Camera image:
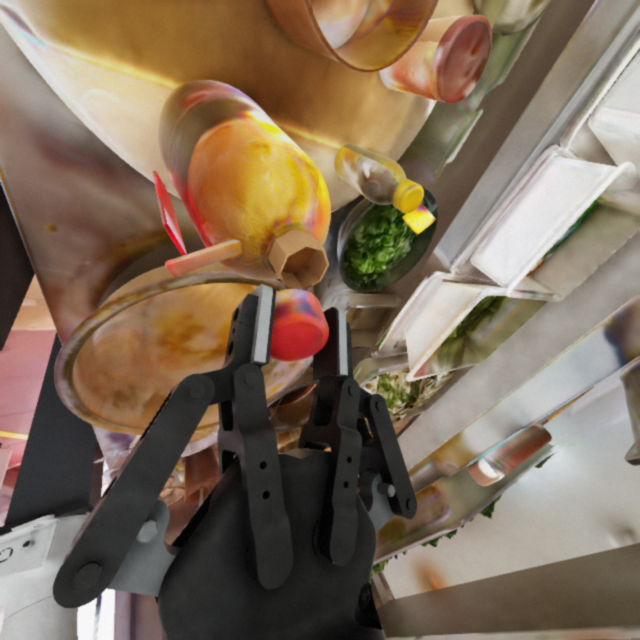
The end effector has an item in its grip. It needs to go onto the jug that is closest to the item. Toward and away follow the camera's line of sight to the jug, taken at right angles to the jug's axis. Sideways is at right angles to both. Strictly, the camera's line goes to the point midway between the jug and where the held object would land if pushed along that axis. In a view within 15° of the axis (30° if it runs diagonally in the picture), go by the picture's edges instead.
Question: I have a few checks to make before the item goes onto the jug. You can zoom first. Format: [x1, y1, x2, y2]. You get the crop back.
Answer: [200, 160, 400, 360]
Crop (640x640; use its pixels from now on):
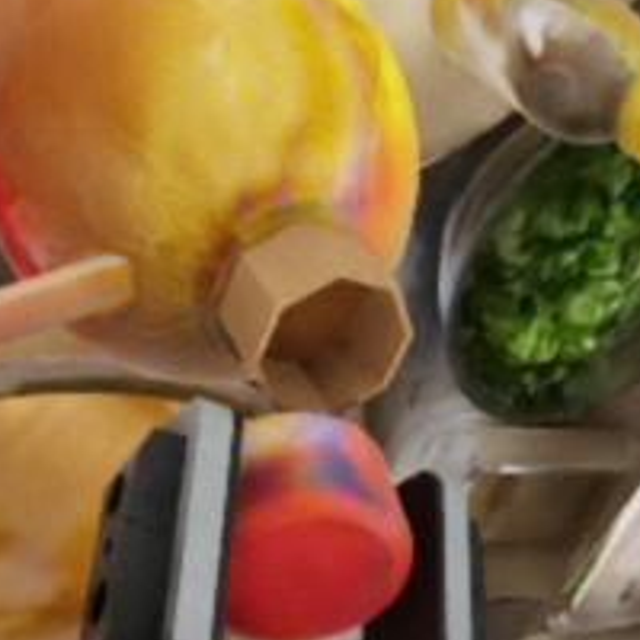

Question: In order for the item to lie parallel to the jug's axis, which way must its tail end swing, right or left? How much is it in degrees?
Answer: 10° right

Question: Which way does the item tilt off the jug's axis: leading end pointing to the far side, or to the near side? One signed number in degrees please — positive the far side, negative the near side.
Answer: 6

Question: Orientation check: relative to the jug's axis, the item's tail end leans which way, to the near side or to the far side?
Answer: near side

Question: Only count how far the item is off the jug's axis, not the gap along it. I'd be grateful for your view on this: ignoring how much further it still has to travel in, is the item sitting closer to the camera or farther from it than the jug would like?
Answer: farther

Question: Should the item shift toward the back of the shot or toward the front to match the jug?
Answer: Toward the front
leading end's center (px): (286, 489)
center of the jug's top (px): (335, 350)
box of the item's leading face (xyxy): [182, 407, 384, 558]
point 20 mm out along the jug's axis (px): (386, 421)
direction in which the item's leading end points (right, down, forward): [-0.24, -0.69, 0.68]
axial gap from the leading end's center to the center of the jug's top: 9 mm
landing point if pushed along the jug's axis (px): (269, 458)
